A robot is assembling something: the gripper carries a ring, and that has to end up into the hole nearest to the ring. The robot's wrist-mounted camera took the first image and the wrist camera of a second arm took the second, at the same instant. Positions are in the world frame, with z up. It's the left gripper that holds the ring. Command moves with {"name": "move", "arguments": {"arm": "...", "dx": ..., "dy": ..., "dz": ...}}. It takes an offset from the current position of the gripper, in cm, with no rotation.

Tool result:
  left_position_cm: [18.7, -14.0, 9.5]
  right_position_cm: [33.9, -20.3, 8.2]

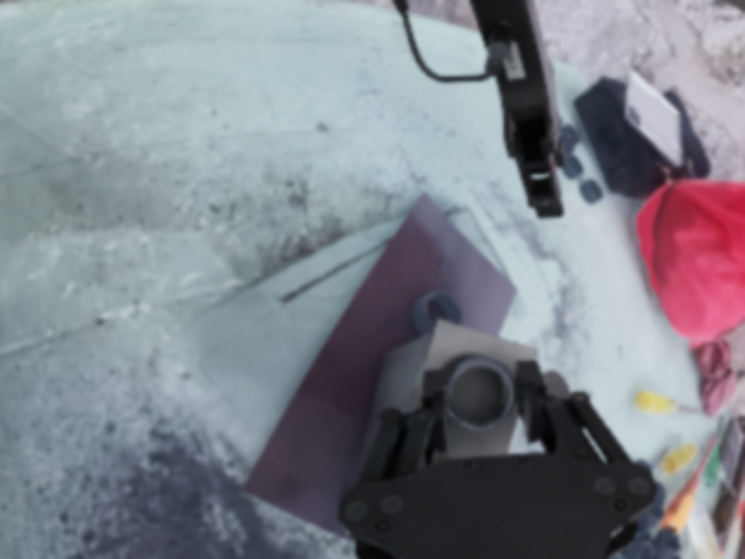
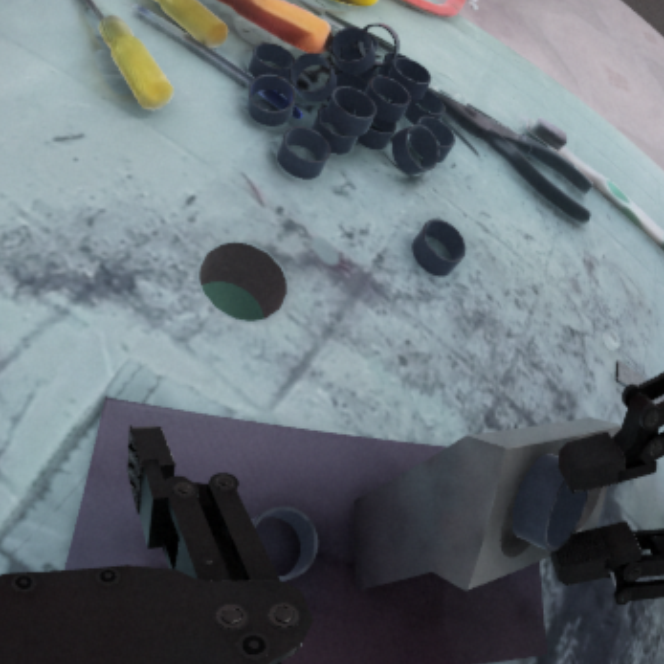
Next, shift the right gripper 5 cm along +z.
{"name": "move", "arguments": {"arm": "right", "dx": 0.0, "dy": 0.0, "dz": 5.0}}
